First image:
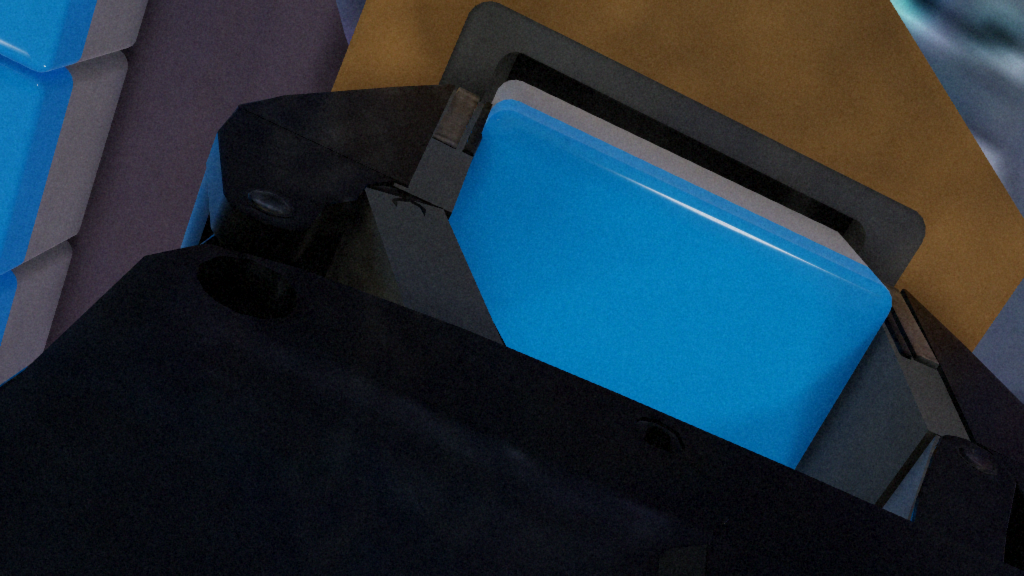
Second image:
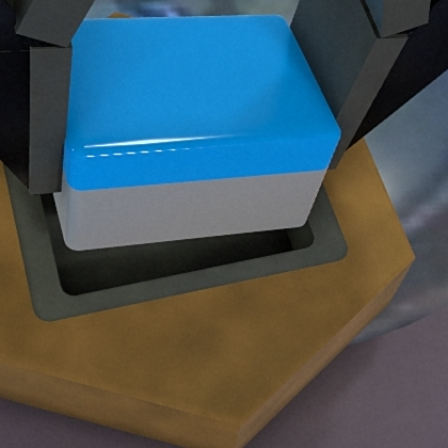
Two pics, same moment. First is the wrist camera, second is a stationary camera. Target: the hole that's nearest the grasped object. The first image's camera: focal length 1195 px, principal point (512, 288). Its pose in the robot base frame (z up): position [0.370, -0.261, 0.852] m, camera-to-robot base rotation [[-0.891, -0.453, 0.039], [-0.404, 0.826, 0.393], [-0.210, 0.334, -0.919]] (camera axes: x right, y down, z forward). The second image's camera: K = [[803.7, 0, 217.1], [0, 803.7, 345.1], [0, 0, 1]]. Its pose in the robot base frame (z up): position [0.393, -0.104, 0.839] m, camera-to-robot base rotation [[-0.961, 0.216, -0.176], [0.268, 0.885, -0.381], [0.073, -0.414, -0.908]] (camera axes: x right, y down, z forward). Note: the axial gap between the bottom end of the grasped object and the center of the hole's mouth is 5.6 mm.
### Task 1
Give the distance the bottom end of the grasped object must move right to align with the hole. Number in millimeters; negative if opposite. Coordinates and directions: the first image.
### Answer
-0.1

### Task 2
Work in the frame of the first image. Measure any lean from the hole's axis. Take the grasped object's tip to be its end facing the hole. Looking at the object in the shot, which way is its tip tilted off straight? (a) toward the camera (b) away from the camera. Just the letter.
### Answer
b

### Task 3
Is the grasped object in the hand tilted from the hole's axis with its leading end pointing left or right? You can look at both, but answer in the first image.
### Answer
left

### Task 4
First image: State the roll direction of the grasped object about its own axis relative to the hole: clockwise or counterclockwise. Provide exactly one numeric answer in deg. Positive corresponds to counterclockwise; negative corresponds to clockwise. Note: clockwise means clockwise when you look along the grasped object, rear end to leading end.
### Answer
0

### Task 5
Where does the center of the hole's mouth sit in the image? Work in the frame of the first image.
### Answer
(622, 261)

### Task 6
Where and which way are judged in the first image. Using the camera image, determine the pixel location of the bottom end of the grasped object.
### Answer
(618, 273)

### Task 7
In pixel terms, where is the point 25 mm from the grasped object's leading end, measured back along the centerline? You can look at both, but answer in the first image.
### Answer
(628, 334)

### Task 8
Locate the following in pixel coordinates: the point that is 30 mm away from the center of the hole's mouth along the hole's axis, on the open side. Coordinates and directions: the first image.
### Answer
(591, 341)

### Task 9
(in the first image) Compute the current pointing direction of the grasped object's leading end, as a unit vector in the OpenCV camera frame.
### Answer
[0.04, -0.30, 0.95]

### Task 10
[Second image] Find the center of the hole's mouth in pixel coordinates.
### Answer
(170, 192)

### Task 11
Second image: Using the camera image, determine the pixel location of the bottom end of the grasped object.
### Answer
(170, 176)

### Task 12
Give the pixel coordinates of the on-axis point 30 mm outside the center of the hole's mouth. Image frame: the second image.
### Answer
(173, 98)

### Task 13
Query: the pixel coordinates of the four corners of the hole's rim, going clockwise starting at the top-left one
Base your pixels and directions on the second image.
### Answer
(28, 141), (263, 101), (317, 245), (63, 298)

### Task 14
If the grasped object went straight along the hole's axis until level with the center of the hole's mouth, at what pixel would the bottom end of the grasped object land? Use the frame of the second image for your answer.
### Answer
(170, 191)

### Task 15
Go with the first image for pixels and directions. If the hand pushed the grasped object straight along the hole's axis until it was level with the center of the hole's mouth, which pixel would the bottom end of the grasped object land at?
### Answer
(623, 260)

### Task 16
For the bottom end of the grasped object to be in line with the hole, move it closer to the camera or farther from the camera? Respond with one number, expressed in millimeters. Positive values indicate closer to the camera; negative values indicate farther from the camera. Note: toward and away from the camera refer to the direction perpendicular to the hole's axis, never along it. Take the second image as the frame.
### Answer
0.3
